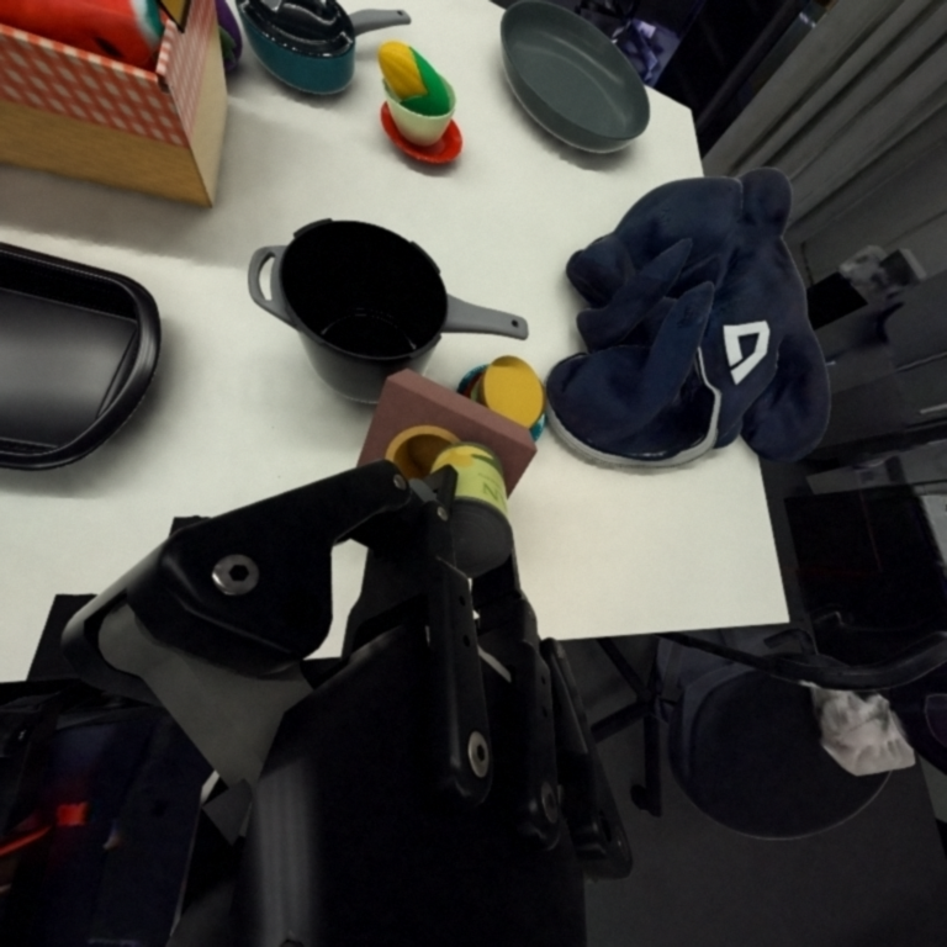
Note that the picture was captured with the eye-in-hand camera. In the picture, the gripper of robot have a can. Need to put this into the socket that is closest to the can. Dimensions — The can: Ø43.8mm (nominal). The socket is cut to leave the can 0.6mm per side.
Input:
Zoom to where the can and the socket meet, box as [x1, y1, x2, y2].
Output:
[340, 360, 620, 640]
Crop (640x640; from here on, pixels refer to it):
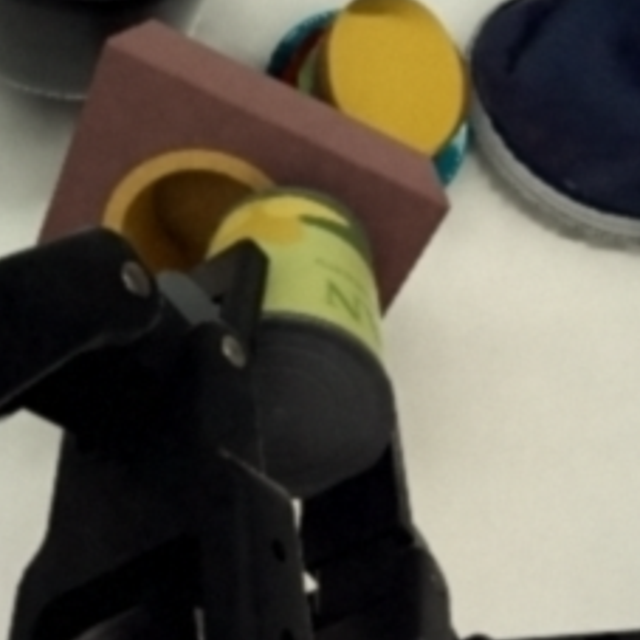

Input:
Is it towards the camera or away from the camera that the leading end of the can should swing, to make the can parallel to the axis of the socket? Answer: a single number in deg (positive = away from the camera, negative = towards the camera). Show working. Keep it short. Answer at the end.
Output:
If it were straight, the can would be seen about 25° from end-on
It's seen about 28° from end-on
Its rear end leans 28 - 25 = 3° away from the camera, so its leading end points towards the camera
Answer: 3

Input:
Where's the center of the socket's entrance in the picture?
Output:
(202, 248)

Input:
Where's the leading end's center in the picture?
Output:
(289, 263)

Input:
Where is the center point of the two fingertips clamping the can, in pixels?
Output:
(286, 343)

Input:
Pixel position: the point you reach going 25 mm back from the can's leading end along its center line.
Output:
(285, 313)

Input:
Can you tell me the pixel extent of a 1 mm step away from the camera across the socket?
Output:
3.3

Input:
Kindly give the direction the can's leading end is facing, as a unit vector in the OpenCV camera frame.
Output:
[0.02, -0.46, 0.89]

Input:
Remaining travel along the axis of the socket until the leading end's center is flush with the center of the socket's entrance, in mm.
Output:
4.9 mm

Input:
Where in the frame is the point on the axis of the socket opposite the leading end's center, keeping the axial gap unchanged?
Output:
(199, 256)

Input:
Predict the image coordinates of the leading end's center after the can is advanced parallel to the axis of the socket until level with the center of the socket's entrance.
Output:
(290, 255)
